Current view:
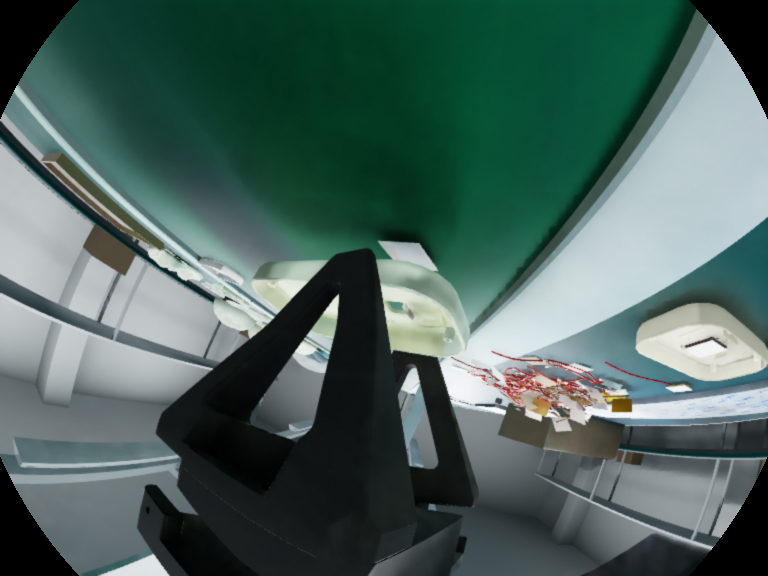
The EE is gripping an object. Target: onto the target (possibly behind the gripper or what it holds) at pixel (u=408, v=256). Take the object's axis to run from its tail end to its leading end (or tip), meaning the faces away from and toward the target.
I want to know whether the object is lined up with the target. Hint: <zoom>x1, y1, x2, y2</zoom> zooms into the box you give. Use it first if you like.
<zoom>170, 140, 530, 500</zoom>
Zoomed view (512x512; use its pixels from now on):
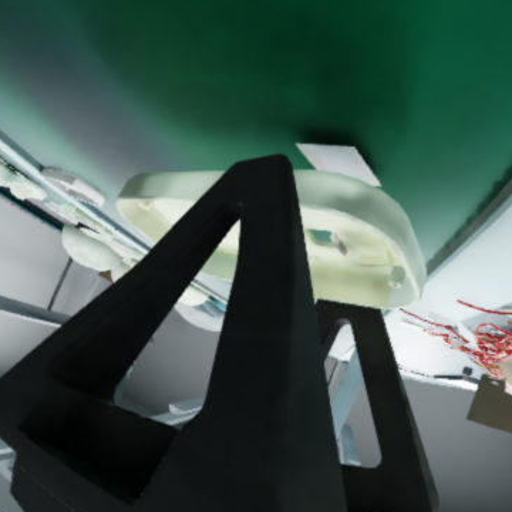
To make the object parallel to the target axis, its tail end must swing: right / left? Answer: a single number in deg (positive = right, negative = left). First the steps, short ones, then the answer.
Leading end at (262, 222)
10 mm back along its center line: (249, 251)
If it were straight, that would be at (249, 252)
The difference has a component of 0.4 px right
At about 3.39 px/mm, that's 0.4 / 3.39 = 0.1 mm
Its tail end leans asin(0.1 / 10) = 1° that way, so its leading end points left
So: -1
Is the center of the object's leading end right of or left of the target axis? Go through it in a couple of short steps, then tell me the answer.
Leading end at (262, 222), target at (338, 165)
Gap along the axis ≈ 28.3 mm
Pushed straight on, it lands at (297, 145)
Its miss has a component of 46.1 px left
Scale that way ≈ 3.06 px/mm
Offset = 46.1 / 3.06 = 15.1 mm
So: left
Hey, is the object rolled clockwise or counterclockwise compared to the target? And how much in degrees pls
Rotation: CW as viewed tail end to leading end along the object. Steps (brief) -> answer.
Across its leading end, its midline runs from (162, 213) to (417, 235)
Matched to the target, that would run from (165, 216) to (416, 232)
So it's rolled about 2° clockwise
So: clockwise, 2°
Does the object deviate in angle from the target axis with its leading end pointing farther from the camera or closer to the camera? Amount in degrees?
farther, 9°
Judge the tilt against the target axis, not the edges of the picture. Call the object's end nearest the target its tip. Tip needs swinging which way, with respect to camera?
Toward the camera.
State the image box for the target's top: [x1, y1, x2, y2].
[294, 144, 380, 186]
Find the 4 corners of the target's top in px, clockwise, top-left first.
(294, 144), (354, 146), (380, 186), (325, 180)
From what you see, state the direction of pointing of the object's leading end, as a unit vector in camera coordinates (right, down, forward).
[0.33, -0.83, 0.46]
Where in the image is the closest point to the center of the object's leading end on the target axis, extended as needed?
(307, 243)
